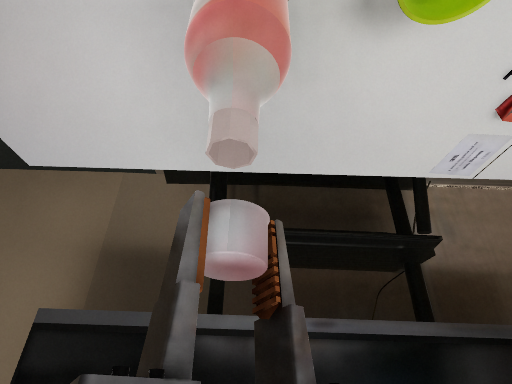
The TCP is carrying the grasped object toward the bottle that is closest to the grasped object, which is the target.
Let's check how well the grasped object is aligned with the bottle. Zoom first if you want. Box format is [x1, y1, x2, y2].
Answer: [100, 50, 350, 300]
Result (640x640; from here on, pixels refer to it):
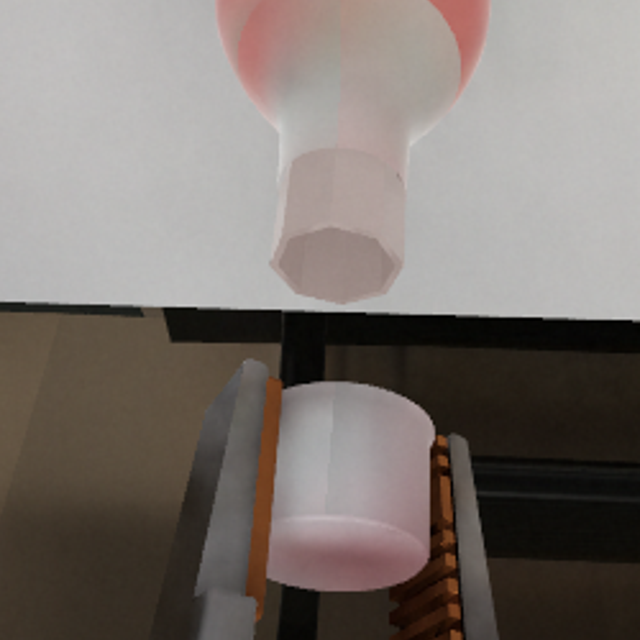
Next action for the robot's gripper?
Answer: Swing the grasped object's rear end 5° further from the camera, pivoting on its leading end. Move the grasped object 3 mm to the left and 7 mm nearer to the camera. Then slide it straight on.
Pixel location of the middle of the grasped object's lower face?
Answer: [342, 434]
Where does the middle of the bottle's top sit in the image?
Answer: [336, 266]
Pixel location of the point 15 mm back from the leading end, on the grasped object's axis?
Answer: [336, 515]
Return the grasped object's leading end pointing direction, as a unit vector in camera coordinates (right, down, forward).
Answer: [0.02, -0.81, 0.58]
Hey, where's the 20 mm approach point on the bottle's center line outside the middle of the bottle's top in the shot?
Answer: [329, 359]
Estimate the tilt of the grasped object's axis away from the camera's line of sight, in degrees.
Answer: 60°
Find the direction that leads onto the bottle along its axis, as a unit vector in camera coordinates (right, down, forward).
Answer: [0.02, -0.86, 0.51]
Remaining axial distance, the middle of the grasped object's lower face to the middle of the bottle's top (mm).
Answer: 30 mm
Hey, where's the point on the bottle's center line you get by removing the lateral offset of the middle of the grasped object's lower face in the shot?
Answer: [324, 414]
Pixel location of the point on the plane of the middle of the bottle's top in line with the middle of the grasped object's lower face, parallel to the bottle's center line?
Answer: [351, 289]
